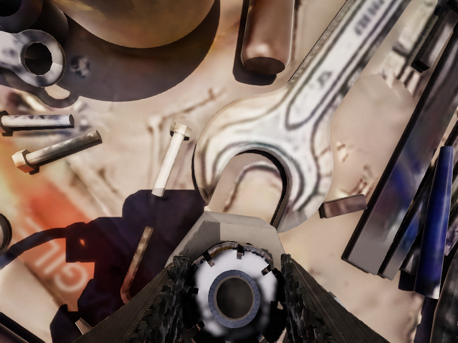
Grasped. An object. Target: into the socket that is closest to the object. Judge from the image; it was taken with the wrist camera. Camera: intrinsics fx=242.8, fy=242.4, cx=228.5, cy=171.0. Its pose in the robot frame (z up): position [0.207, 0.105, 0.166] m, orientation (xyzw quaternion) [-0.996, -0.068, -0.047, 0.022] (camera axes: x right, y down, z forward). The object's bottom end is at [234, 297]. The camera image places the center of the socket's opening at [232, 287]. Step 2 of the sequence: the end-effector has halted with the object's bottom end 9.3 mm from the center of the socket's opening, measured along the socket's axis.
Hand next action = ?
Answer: Tilt the object's tail end 26° farther from the camera, pivoting on its leading end. Then slide it straight in.
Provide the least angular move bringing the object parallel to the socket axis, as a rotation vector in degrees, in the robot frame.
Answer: [24, 11, 0]
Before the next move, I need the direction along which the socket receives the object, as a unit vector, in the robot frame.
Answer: [0.00, 0.00, -1.00]
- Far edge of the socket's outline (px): [243, 333]
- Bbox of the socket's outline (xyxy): [185, 240, 277, 334]
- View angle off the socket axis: 24°
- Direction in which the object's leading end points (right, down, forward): [0.04, 0.46, 0.89]
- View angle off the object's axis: 1°
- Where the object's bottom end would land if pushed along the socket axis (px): [232, 287]
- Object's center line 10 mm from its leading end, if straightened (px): [237, 310]
